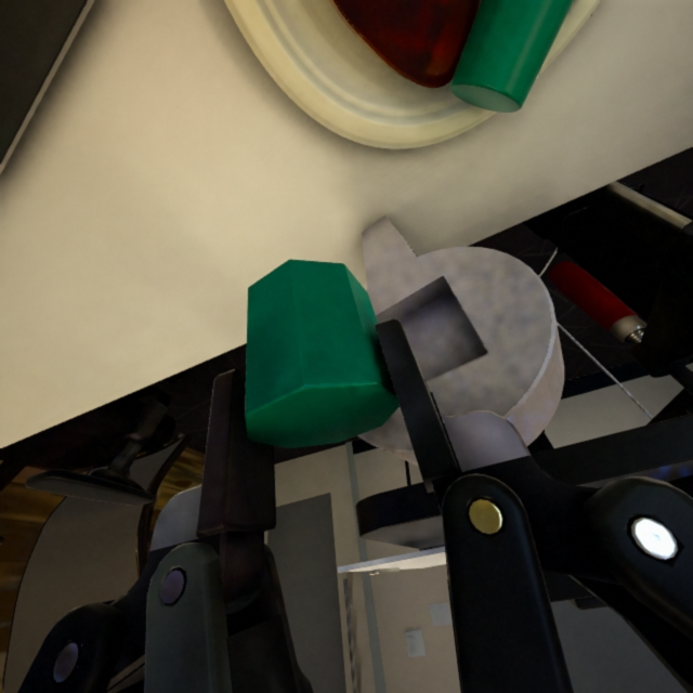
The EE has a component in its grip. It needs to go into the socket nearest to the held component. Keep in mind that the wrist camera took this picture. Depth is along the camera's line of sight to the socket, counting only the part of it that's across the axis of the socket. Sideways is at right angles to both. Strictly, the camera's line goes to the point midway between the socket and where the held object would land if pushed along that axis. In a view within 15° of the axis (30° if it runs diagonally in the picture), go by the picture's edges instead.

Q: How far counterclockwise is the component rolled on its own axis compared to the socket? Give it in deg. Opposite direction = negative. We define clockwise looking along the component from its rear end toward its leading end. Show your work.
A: Across its leading end, its midline runs from [325, 388] to [371, 366]
Matched to the socket, that would run from [325, 388] to [371, 367]
So it's rolled about 0°
Answer: 0

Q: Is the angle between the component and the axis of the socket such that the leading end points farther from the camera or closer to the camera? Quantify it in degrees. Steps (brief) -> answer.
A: Leading end at [348, 377]
30 mm back along its center line: [290, 340]
If it were straight, that would be at [284, 333]
The difference has a component of 8.6 px closer to the camera
At about 2.0 px/mm, that's 8.6 / 2.0 = 4.3 mm
Its rear end leans asin(4.3 / 30) = 8° that way, so its leading end points farther from the camera
Answer: 8 degrees farther
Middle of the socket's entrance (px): [414, 334]
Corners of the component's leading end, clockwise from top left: [318, 343], [359, 321], [387, 424], [334, 444]
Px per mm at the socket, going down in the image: 2.5
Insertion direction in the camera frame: [0.59, 0.48, 0.65]
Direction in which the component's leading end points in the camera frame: [0.51, 0.42, 0.75]
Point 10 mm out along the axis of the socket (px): [403, 321]
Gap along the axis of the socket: 17.9 mm
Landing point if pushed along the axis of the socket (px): [375, 396]
